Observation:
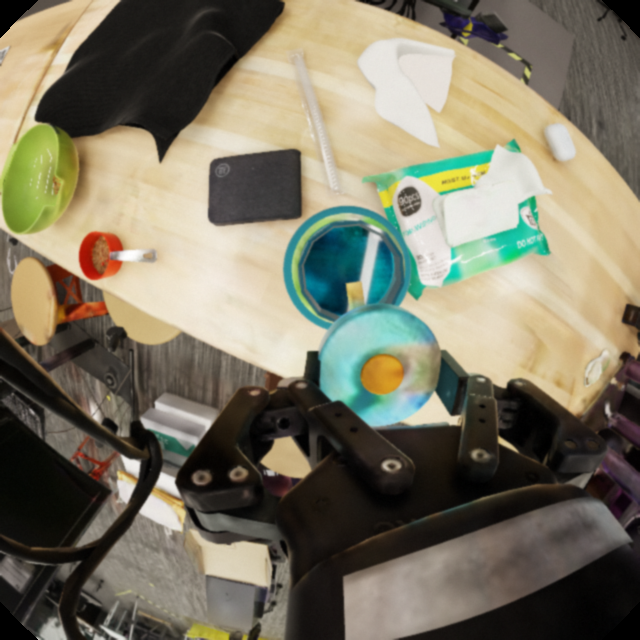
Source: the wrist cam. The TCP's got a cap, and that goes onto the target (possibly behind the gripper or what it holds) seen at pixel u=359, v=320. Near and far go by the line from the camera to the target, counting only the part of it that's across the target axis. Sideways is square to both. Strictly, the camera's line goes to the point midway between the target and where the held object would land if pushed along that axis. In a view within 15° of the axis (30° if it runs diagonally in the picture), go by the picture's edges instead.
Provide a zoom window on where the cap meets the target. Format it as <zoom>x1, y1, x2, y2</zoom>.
<zoom>280, 250, 490, 460</zoom>
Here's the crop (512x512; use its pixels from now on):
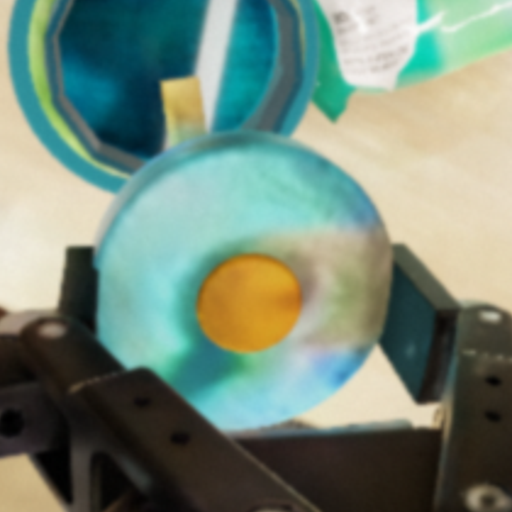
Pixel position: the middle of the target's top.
[193, 172]
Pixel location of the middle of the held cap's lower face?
[235, 273]
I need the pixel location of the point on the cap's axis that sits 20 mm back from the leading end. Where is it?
[252, 307]
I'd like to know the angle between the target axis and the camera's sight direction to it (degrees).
14.8 deg
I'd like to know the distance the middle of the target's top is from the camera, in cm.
16.8 cm
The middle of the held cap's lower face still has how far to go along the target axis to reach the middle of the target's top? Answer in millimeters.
Can't tell exactly from nearly end-on: roughly 4 to 22 mm. A side view would help.
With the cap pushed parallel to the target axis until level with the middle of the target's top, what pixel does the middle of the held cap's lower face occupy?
[231, 264]
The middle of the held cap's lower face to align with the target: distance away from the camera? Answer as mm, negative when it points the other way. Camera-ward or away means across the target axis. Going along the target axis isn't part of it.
-25.0
